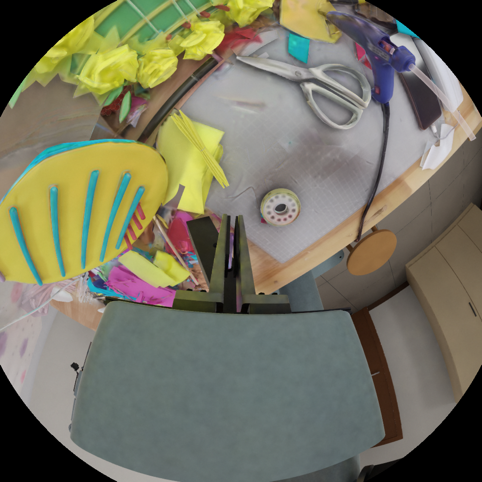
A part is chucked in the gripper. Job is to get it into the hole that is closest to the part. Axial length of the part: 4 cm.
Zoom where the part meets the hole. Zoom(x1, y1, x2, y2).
zoom(160, 210, 260, 310)
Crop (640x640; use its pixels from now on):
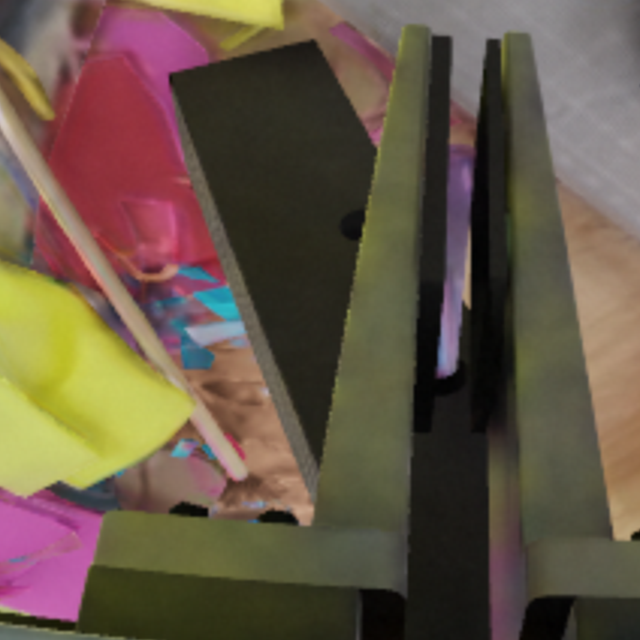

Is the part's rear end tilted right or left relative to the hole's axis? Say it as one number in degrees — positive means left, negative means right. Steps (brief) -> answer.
Leading end at [438, 368]
30 mm back along its center line: [451, 210]
If it were straight, that would be at [434, 237]
The difference has a component of 18.5 px right
At about 6.58 px/mm, that's 18.5 / 6.58 = 2.8 mm
Its rear end leans asin(2.8 / 30) = 5° that way, so its leading end points left
Final answer: -5

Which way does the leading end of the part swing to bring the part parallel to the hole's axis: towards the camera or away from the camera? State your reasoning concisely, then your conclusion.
If it were straight, the part would be seen about 41° from end-on
It's seen about 55° from end-on
Its rear end leans 55 - 41 = 14° away from the camera, so its leading end points towards the camera
Final answer: Away

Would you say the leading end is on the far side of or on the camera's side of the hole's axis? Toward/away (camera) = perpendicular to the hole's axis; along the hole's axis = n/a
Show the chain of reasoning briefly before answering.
Leading end at [438, 368], hole at [441, 375]
Gap along the axis ≈ 3.4 mm
Pushed straight in, it lands at [439, 381]
Its miss has a component of 6.7 px towards the camera
Scale that way ≈ 4.45 px/mm
Offset = 6.7 / 4.45 = 1.5 mm
Final answer: Camera's side
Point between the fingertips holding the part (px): [459, 112]
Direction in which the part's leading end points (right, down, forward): [-0.10, 0.89, 0.45]
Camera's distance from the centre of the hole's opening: 20.4 cm
